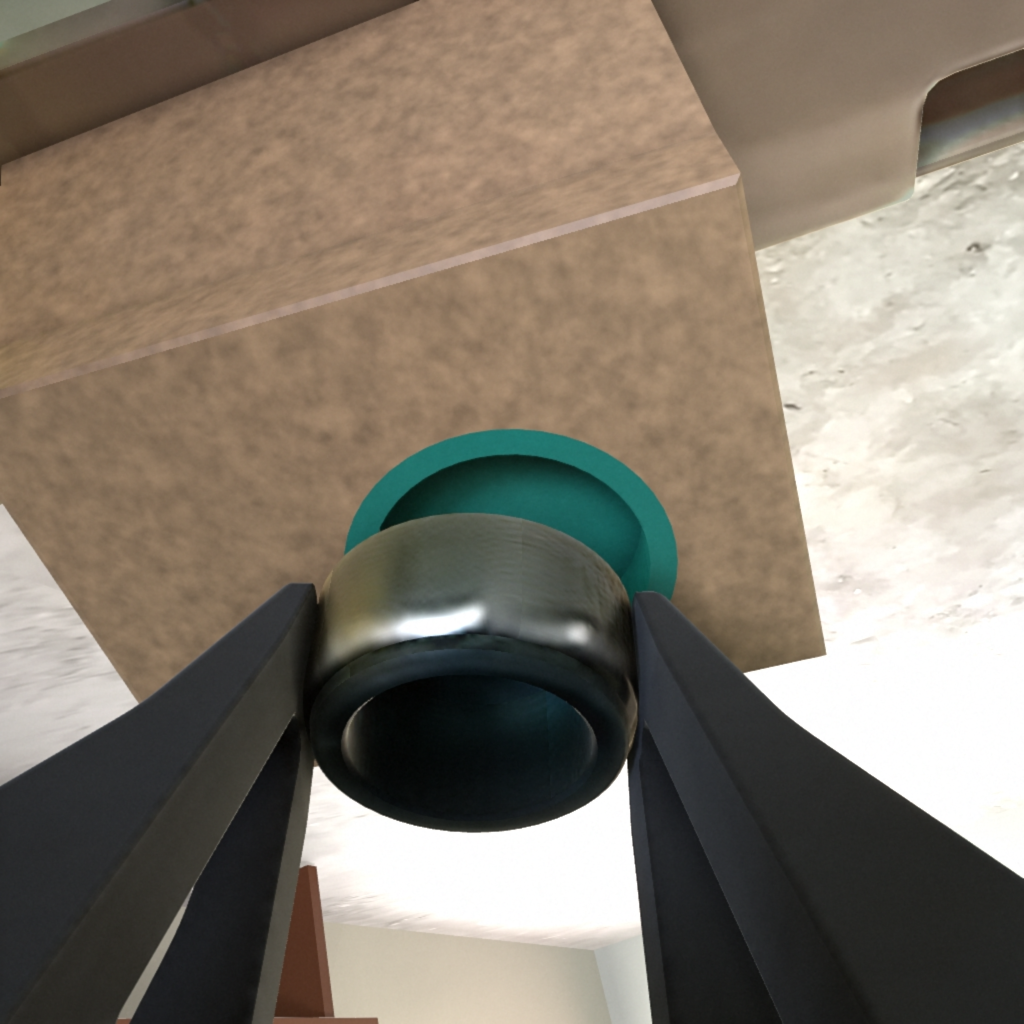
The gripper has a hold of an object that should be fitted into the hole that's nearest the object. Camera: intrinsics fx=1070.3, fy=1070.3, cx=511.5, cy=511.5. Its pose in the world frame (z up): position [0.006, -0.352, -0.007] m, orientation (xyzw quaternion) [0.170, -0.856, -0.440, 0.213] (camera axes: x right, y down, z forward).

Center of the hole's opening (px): (510, 573)
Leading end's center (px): (475, 619)
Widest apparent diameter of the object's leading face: 313 px
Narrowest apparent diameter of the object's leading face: 205 px
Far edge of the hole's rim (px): (508, 677)
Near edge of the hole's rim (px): (513, 454)
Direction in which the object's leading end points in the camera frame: [0.01, -0.69, 0.73]
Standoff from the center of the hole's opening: 19 mm
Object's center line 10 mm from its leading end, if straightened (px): (473, 680)
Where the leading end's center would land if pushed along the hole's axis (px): (478, 522)
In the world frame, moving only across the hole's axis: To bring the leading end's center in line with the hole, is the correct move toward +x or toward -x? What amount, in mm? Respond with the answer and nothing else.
7 mm -x
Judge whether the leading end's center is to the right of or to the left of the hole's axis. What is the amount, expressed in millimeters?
4 mm left
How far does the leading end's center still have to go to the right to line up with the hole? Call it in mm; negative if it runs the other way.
4
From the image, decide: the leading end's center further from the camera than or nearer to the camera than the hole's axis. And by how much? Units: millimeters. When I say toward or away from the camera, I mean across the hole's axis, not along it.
8 mm nearer
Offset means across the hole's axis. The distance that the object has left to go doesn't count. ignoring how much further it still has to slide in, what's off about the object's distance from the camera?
it's too close
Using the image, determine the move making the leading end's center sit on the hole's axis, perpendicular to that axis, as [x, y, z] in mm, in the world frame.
[-6.6, 5.1, 4.1]
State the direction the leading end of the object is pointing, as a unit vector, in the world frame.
[-0.31, 0.11, -0.95]
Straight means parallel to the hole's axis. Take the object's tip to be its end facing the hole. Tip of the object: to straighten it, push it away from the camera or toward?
Away
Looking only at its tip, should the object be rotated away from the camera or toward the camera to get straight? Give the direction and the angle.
Away from the camera, 9°
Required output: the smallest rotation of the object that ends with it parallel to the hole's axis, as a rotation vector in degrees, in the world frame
[8, 4, -2]
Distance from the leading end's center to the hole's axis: 9 mm
